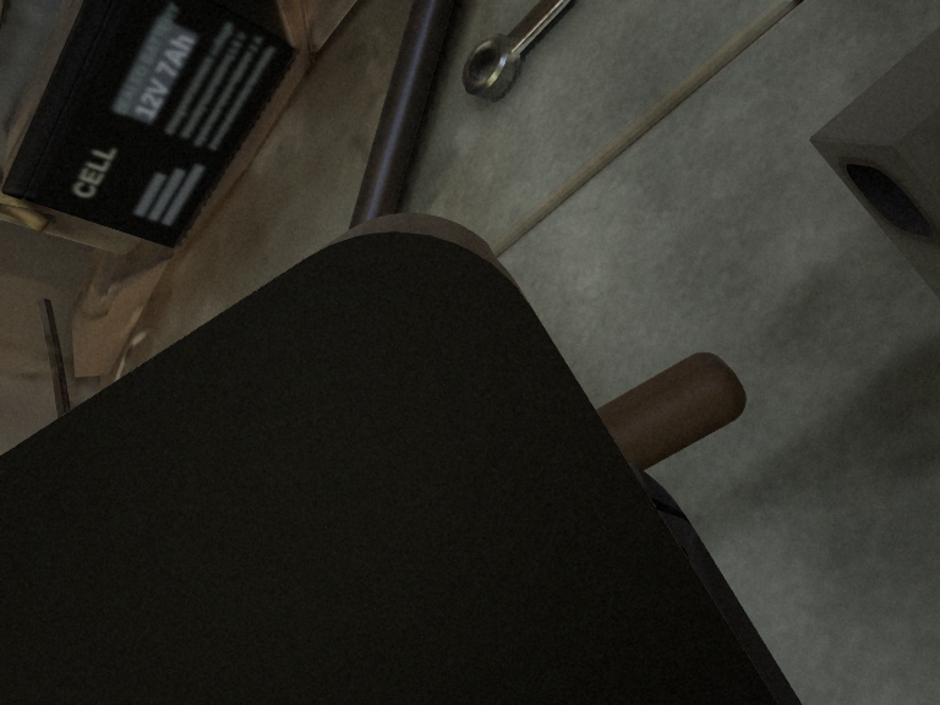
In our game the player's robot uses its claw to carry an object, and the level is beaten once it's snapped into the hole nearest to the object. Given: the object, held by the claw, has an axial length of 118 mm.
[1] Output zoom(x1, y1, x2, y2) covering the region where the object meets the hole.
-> zoom(440, 70, 940, 570)
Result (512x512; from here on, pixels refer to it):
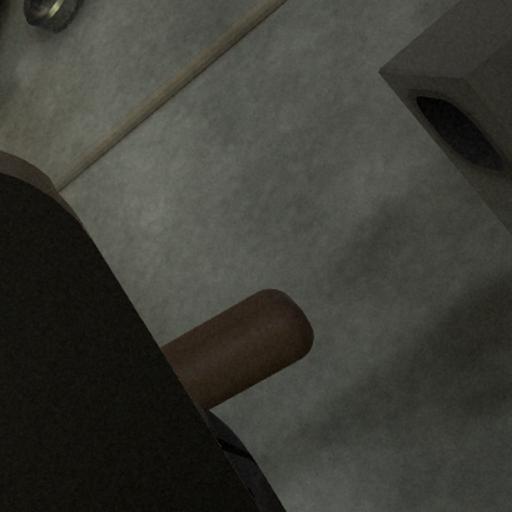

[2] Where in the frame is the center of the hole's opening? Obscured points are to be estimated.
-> [458, 132]

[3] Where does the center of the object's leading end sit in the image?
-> [301, 311]

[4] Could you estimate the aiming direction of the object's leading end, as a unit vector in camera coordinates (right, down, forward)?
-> [0.84, -0.51, -0.17]

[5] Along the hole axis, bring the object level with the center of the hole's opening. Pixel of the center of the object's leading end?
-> [464, 181]

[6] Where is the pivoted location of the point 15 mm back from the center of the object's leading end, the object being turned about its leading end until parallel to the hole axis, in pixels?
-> [224, 373]

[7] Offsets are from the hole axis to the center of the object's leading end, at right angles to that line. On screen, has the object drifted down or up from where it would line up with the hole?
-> Down

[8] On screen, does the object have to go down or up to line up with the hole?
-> Up

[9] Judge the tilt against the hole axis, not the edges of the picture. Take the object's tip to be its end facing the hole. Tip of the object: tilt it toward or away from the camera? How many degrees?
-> Toward, 5°

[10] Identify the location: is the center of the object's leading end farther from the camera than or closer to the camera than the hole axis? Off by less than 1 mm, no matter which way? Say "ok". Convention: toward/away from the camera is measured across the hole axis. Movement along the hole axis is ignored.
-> Farther

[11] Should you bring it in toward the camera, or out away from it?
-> In toward the camera

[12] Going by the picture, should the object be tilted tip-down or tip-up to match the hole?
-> tip-up
